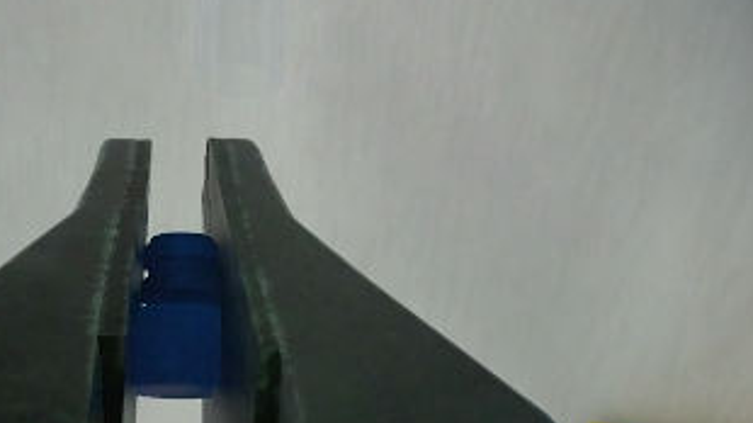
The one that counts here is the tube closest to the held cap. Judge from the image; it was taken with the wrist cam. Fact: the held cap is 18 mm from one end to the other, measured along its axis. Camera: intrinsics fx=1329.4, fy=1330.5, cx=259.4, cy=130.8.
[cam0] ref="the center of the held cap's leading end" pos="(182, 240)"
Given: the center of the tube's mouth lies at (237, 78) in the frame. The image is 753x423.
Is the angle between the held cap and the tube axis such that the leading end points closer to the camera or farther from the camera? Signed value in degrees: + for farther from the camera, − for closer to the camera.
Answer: -1.7

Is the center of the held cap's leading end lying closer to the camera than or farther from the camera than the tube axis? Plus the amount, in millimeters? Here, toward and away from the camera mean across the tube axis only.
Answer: 3 mm closer

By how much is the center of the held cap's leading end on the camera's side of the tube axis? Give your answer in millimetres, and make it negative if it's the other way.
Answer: 3

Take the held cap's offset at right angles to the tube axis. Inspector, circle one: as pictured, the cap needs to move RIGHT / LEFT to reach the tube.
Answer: Right

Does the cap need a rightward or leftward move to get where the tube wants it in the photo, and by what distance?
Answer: Rightward, 6 mm
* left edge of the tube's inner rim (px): (197, 76)
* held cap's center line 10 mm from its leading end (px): (181, 323)
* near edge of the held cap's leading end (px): (182, 228)
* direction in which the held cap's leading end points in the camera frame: [0.00, -0.94, 0.34]
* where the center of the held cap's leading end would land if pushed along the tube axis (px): (191, 66)
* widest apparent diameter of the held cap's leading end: 85 px
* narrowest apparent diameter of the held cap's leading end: 22 px
